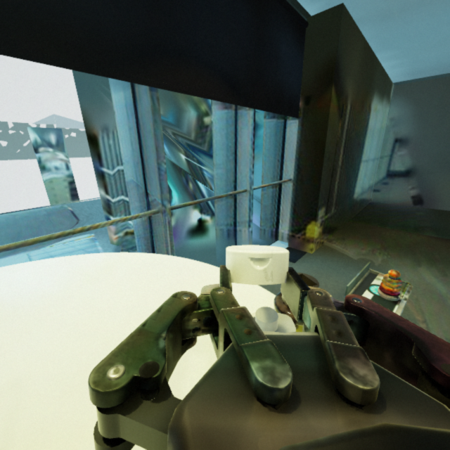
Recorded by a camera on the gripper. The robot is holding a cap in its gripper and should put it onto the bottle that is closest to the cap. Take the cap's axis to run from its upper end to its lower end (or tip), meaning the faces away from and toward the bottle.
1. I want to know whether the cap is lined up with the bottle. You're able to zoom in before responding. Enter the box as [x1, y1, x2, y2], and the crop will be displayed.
[200, 230, 320, 350]
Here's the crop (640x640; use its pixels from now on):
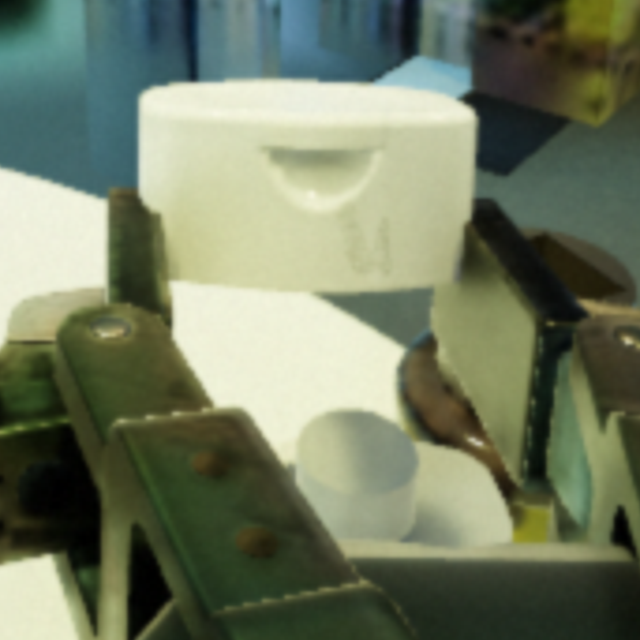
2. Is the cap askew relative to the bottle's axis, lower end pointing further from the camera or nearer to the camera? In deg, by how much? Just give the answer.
nearer, 16°
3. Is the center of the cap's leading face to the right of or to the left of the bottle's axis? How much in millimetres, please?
left, 9 mm
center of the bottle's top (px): (356,449)
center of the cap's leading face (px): (299,258)
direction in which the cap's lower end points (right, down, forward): [-0.02, 1.00, 0.06]
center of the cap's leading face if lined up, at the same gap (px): (364,262)
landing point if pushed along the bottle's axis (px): (296,443)
